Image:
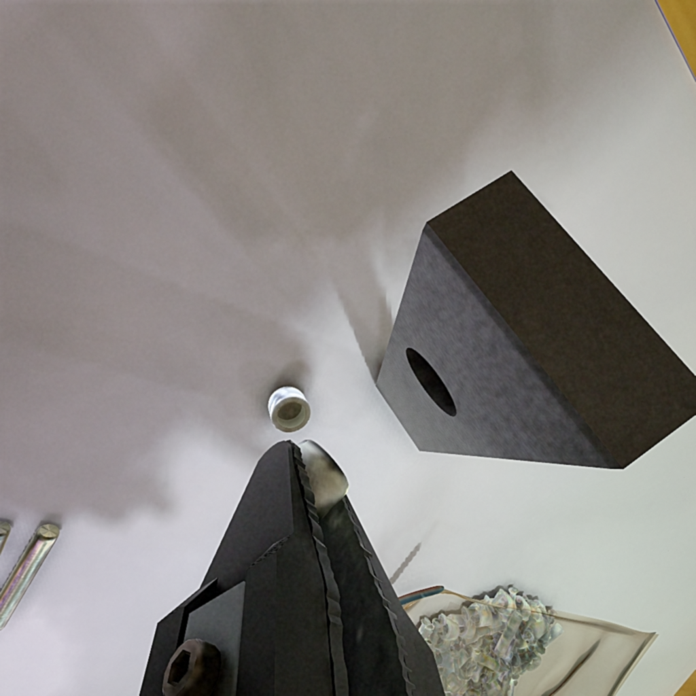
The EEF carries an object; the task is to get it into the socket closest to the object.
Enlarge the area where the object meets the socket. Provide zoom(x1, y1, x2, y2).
zoom(310, 300, 520, 510)
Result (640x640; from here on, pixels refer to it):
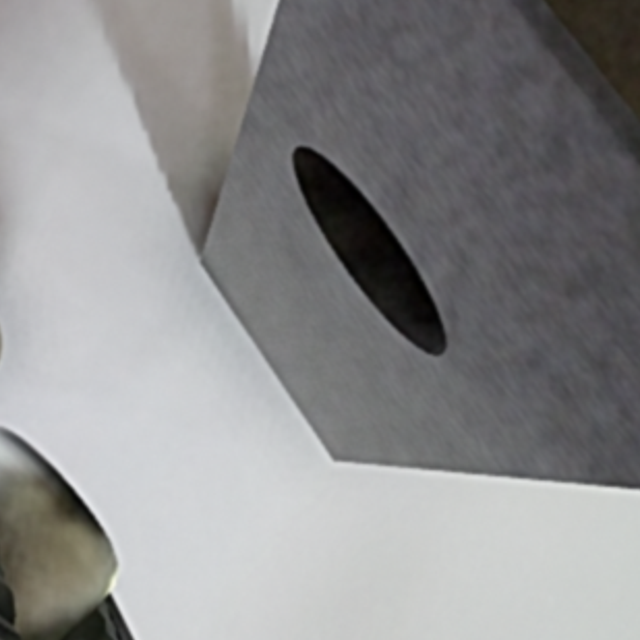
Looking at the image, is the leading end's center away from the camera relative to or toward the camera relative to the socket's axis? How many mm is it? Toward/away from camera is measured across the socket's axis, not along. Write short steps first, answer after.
Leading end at (61, 491), socket at (365, 250)
Gap along the axis ≈ 26.9 mm
Pushed straight in, it lands at (366, 287)
Its miss has a component of 20.4 px away from the camera
Scale that way ≈ 3.2 px/mm
Offset = 20.4 / 3.2 = 6.4 mm
Final answer: Away, 6.4 mm
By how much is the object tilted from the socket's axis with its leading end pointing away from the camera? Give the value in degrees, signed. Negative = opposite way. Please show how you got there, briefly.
If it were straight, the object would be seen about 94° from end-on
It's seen about 81° from end-on
Its rear end leans 94 - 81 = 13° toward the camera, so its leading end points away from the camera
Final answer: 13
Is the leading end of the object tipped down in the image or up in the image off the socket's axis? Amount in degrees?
Up, 8°
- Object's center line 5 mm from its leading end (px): (8, 540)
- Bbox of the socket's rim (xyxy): [292, 147, 446, 355]
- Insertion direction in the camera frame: [0.84, -0.53, 0.11]
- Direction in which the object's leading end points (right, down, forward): [0.73, -0.58, 0.36]
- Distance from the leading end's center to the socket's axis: 6.7 mm
